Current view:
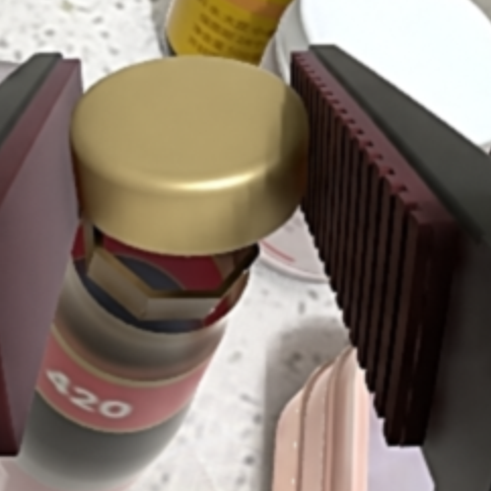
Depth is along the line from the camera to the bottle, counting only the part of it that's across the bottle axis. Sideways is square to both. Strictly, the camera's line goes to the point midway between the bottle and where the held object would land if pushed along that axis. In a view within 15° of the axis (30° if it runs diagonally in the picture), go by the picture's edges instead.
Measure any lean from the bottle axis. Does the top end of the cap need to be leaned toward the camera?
Yes
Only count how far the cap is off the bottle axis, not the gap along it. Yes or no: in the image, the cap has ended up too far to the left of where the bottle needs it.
Yes
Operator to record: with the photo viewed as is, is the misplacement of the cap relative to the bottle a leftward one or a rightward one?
Leftward
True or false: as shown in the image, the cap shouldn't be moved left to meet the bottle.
True
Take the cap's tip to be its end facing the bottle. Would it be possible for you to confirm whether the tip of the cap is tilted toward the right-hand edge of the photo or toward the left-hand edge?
It is tilted toward the right-hand edge.
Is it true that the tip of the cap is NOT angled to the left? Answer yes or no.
yes
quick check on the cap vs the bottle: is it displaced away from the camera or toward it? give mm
away from the camera, 2 mm
